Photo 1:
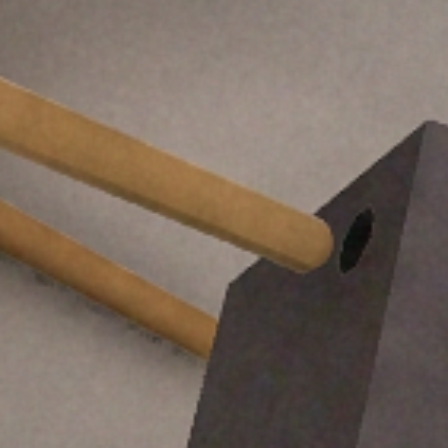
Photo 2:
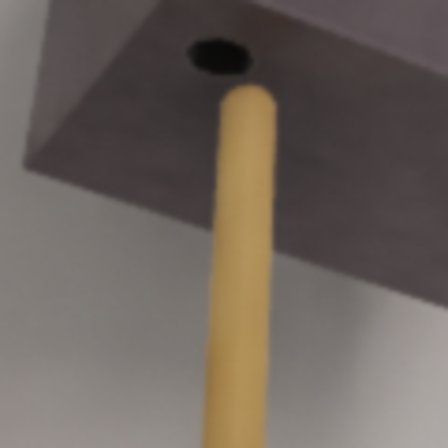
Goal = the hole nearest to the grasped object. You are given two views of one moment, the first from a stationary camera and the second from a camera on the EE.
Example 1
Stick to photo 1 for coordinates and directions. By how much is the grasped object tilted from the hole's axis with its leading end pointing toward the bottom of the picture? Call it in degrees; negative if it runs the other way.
+1

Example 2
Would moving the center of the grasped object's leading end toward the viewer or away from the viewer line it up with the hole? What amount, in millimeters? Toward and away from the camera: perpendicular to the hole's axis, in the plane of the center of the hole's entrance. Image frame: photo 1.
away, 2 mm

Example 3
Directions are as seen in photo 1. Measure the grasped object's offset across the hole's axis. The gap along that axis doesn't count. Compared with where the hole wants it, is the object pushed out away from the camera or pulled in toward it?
Pulled in

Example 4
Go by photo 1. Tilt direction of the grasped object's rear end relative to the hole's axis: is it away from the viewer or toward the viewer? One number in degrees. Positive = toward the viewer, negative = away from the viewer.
+8

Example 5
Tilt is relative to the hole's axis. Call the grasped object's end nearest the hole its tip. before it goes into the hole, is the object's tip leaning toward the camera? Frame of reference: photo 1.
no
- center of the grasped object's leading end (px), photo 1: (323, 251)
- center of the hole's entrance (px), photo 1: (356, 240)
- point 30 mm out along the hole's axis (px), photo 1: (33, 110)
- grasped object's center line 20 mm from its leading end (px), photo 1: (116, 162)
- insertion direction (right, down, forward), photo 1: [0.93, 0.37, 0.05]
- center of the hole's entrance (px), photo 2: (220, 57)
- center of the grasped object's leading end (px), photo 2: (249, 94)
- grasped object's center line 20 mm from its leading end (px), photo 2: (239, 302)
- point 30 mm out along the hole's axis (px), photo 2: (168, 383)
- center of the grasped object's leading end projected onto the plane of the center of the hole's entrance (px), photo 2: (254, 62)
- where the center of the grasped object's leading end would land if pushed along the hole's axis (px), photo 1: (355, 264)

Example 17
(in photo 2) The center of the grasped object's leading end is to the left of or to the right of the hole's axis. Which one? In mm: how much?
right, 3 mm

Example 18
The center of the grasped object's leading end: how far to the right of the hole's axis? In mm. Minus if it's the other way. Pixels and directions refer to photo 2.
+3
